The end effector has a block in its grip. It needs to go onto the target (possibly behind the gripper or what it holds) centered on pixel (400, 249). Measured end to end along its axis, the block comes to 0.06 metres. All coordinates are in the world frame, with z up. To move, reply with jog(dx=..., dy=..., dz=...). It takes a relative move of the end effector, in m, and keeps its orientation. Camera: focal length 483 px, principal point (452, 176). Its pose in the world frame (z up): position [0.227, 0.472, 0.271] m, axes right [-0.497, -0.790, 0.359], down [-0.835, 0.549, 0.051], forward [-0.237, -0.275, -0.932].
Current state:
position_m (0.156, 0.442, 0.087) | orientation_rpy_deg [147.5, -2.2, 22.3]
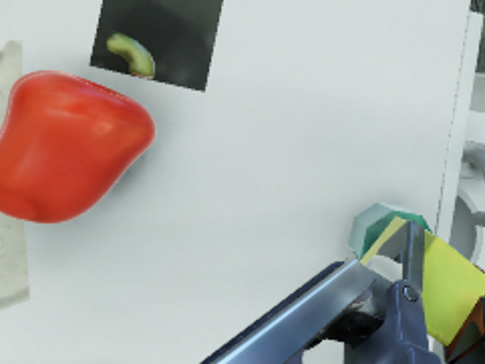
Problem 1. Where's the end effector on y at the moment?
0.442 m

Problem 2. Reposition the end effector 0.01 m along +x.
jog(dx=0.010, dy=0.000, dz=0.000)
